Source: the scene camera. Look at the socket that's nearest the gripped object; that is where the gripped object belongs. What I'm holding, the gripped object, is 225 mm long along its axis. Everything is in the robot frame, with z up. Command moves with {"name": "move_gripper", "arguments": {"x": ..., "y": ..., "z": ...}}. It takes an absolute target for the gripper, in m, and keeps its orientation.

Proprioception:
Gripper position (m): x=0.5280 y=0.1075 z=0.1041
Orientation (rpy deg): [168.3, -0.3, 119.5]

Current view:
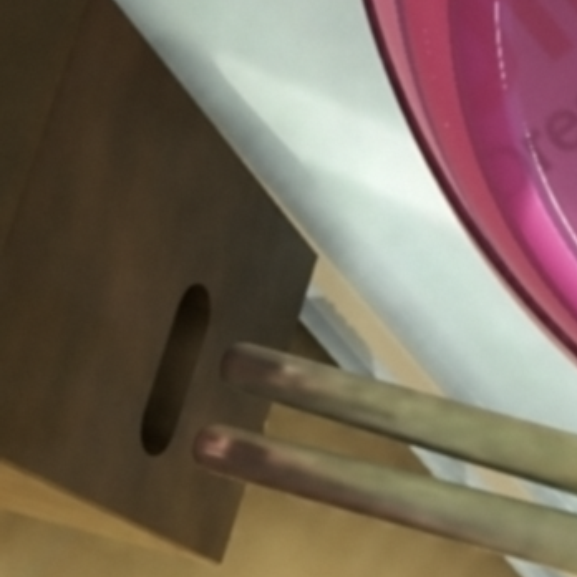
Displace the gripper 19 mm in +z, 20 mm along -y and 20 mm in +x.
{"name": "move_gripper", "arguments": {"x": 0.5480, "y": 0.0875, "z": 0.1231}}
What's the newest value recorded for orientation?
[168.3, -0.3, 119.5]
